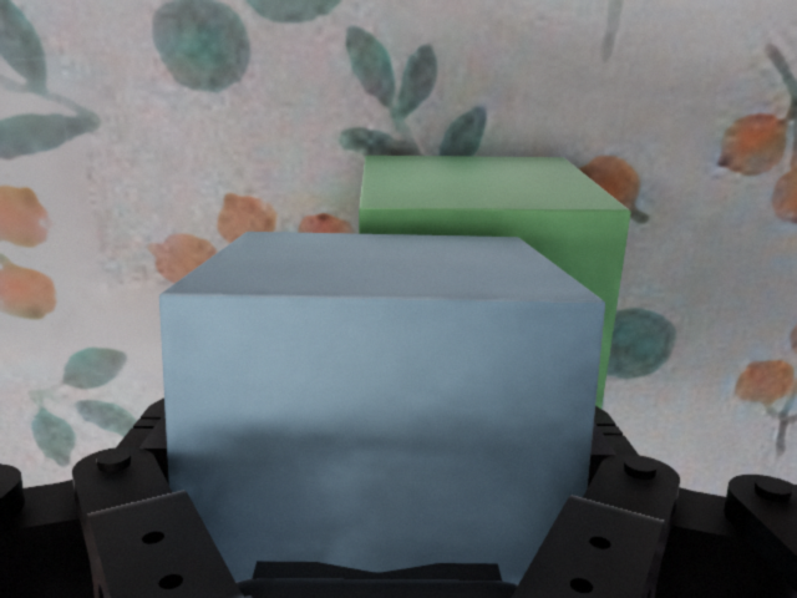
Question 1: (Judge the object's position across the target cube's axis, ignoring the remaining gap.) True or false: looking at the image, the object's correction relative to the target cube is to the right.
True
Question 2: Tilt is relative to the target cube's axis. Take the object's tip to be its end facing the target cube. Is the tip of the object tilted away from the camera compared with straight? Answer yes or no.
yes
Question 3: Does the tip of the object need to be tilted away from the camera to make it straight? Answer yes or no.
no
